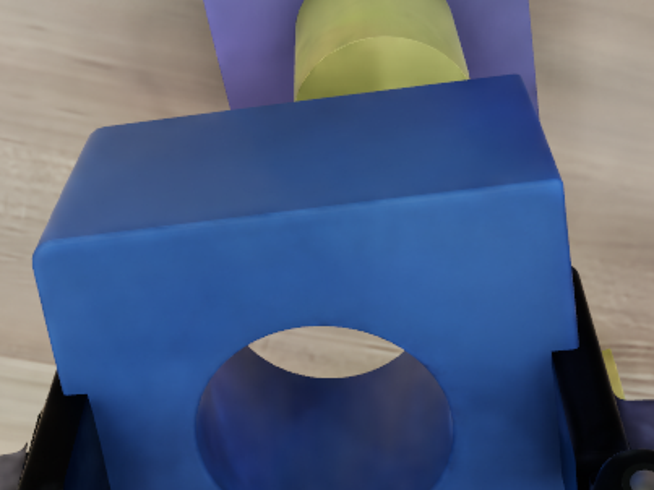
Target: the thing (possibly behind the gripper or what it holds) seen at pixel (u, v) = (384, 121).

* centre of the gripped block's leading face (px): (329, 290)
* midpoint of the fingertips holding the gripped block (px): (327, 297)
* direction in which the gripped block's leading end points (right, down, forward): [0.04, -0.35, 0.94]
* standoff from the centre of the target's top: 37 mm
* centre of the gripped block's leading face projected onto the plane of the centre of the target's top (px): (327, 178)
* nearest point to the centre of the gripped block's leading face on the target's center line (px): (396, 226)
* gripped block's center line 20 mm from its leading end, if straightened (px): (331, 368)
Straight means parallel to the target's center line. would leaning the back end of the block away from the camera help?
yes
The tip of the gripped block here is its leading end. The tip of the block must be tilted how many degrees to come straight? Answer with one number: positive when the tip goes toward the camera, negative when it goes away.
+5°
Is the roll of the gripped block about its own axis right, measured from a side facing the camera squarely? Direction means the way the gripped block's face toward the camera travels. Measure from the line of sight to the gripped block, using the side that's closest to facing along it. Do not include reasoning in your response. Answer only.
no
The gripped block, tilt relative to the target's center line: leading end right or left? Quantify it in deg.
1° right
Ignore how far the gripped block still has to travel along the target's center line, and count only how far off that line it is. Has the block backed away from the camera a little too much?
Yes
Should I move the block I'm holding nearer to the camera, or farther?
I should move it nearer.
